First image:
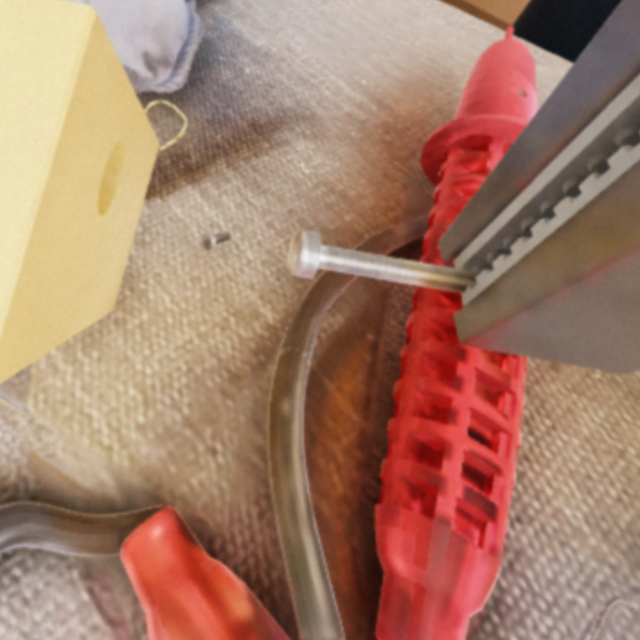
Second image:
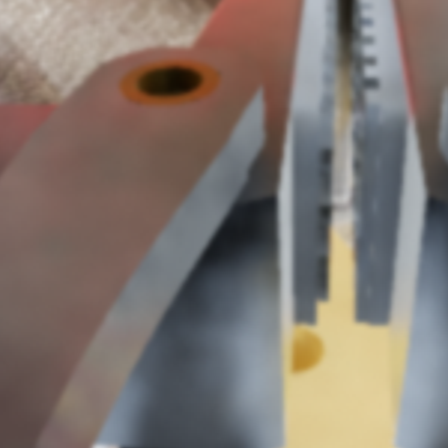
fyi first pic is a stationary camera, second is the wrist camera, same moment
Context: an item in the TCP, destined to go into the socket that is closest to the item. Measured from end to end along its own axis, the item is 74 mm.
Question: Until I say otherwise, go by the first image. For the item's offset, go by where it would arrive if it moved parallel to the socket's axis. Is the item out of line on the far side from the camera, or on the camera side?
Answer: On the camera side, 2.8 mm.
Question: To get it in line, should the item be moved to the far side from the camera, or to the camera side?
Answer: To the far side from the camera, 2.8 mm.
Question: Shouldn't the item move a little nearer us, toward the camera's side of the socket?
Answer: No
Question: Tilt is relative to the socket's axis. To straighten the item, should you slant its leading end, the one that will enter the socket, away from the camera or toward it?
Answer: away
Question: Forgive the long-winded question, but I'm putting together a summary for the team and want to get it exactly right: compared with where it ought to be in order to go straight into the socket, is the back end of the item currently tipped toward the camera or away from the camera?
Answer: Away
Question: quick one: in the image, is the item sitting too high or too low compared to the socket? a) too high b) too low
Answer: b
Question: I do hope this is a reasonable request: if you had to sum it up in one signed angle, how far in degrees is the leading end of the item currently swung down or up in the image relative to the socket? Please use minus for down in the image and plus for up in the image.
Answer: -5°
